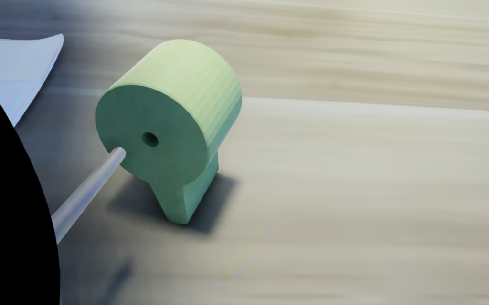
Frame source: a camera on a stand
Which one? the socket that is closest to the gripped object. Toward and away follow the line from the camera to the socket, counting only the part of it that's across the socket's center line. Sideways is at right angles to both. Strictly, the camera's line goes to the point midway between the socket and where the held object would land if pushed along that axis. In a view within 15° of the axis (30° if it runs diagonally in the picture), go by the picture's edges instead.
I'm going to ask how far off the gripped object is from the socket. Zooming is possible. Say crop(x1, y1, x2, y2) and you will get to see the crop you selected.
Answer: crop(20, 70, 180, 230)
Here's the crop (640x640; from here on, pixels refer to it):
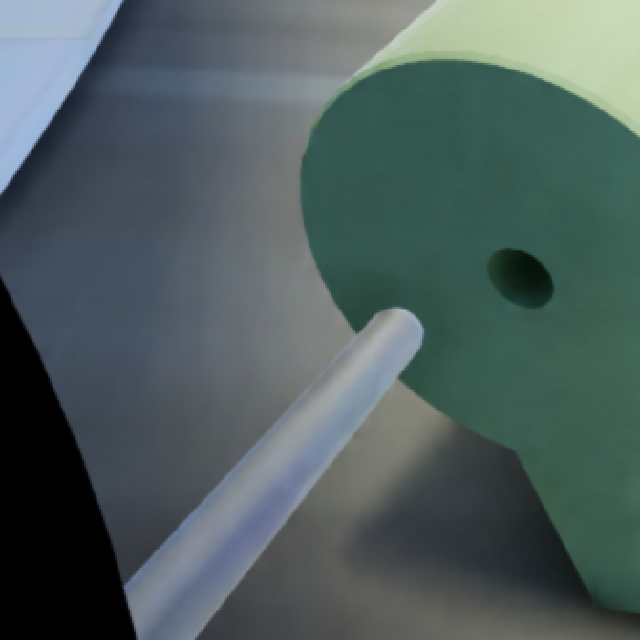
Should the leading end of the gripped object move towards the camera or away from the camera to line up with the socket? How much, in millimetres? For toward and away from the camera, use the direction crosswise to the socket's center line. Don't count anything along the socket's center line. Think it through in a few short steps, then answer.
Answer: Leading end at x=407, y=320, socket at x=520, y=278
Gap along the axis ≈ 18.0 mm
Pushed straight in, it lands at x=521, y=192
Its miss has a component of 67.3 px towards the camera
Scale that way ≈ 8.36 px/mm
Offset = 67.3 / 8.36 = 8.1 mm
So: away, 8.1 mm
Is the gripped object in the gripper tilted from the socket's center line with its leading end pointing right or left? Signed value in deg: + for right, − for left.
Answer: -1
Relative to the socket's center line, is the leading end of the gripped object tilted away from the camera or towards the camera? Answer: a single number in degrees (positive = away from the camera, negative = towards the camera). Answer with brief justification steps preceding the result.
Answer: If it were straight, the gripped object would be seen about 50° from end-on
It's seen about 51° from end-on
Its rear end leans 51 - 50 = 1° away from the camera, so its leading end points towards the camera
So: -1
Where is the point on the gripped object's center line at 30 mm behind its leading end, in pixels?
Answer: x=161, y=611
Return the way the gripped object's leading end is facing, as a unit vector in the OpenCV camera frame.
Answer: [0.31, -0.61, 0.73]
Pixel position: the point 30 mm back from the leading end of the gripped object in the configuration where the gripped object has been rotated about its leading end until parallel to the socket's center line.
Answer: x=158, y=602
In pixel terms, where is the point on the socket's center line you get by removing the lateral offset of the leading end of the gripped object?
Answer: x=411, y=409
